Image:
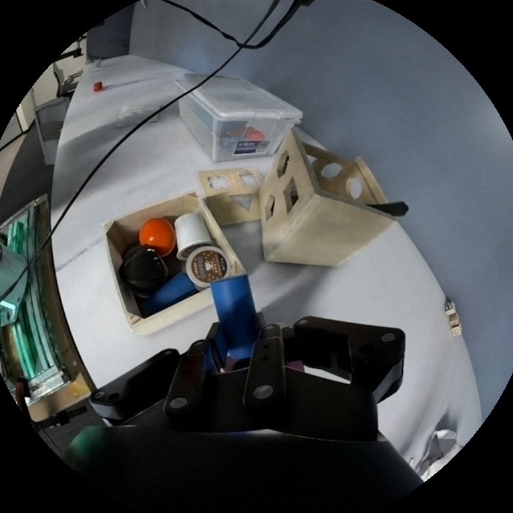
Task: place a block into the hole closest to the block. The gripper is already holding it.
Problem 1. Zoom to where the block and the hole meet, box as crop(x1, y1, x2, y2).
crop(160, 260, 310, 410)
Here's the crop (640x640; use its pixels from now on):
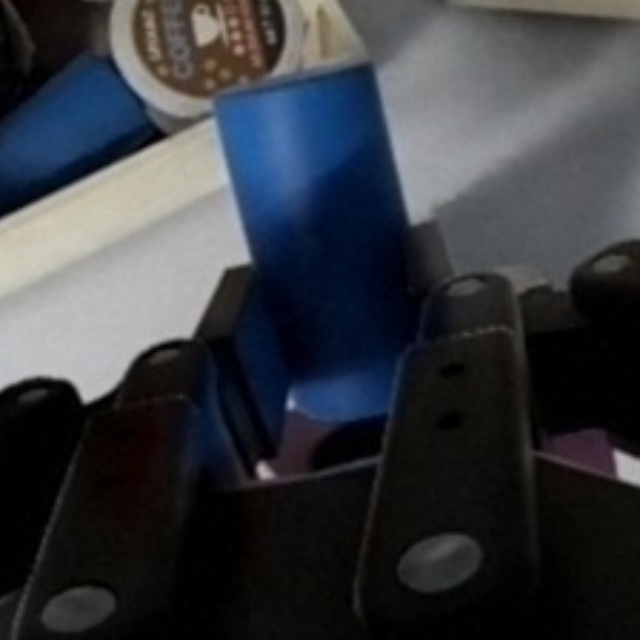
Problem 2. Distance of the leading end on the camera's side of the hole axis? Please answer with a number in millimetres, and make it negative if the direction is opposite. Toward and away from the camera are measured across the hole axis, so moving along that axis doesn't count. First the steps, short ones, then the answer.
Leading end at (368, 383), hole at (387, 446)
Gap along the axis ≈ 15.9 mm
Pushed straight in, it lands at (387, 452)
Its miss has a component of 5.4 px toward the camera
Scale that way ≈ 2.46 px/mm
Offset = 5.4 / 2.46 = 2.2 mm
Answer: 2.2
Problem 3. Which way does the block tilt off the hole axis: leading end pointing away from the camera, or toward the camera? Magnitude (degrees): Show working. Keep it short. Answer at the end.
If it were straight, the block would be seen about 65° from end-on
It's seen about 65° from end-on
Its back end leans 65 - 65 = 0°
Answer: 0 degrees
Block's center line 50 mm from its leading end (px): (303, 131)
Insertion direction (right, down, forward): [0.22, 0.98, -0.01]
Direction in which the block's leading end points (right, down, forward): [0.22, 0.98, -0.01]
